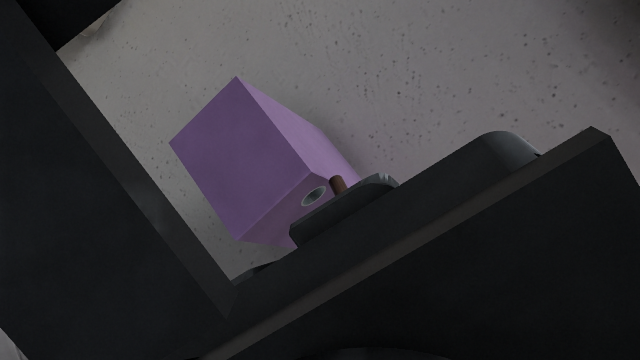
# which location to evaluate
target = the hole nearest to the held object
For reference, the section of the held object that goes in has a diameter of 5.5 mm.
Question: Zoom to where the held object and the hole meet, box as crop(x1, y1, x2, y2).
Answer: crop(290, 120, 400, 230)
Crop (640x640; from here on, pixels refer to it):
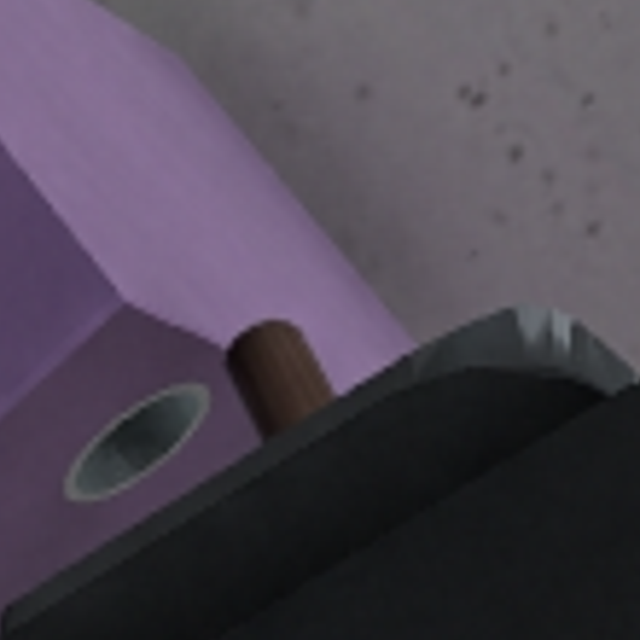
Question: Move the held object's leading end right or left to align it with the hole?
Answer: Left
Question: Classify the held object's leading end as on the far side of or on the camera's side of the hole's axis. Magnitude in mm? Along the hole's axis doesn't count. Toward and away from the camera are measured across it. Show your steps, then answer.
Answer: Leading end at (257, 338), hole at (138, 443)
Gap along the axis ≈ 2.1 mm
Pushed straight in, it lands at (236, 311)
Its miss has a component of 42.5 px towards the camera
Scale that way ≈ 6.29 px/mm
Offset = 42.5 / 6.29 = 6.8 mm
Answer: Camera's side, 6.8 mm
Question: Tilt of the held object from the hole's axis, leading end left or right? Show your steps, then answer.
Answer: Leading end at (257, 338)
10 mm back along its center line: (330, 481)
If it were straight, that would be at (364, 471)
The difference has a component of 32.7 px left
At about 18.28 px/mm, that's 32.7 / 18.28 = 1.8 mm
Its back end leans asin(1.8 / 10) = 10° that way, so its leading end points right
Answer: Right
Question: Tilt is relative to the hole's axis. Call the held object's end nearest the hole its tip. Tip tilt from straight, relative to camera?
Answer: 9° away from the camera.
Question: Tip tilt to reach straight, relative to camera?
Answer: 9° toward the camera.
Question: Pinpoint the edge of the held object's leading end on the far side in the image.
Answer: (268, 356)
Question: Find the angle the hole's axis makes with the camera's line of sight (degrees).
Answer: 69°
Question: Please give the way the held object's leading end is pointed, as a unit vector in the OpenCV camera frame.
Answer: [-0.39, -0.78, 0.49]
